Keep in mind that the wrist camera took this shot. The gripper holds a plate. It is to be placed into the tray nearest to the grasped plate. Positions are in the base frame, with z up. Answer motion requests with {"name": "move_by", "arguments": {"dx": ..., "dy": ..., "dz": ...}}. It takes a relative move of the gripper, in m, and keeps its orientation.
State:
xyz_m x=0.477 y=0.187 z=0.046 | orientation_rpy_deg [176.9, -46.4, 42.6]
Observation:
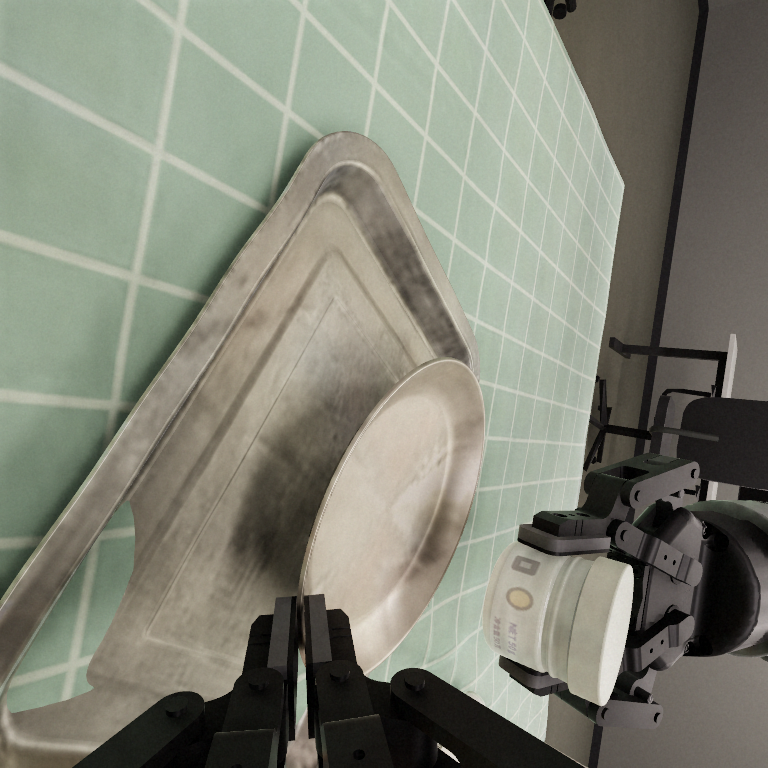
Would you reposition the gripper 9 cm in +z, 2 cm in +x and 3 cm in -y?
{"name": "move_by", "arguments": {"dx": 0.020, "dy": -0.030, "dz": 0.090}}

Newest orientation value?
[176.9, -46.4, 42.6]

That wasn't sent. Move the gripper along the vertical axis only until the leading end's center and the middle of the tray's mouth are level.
{"name": "move_by", "arguments": {"dx": 0.000, "dy": 0.000, "dz": -0.016}}
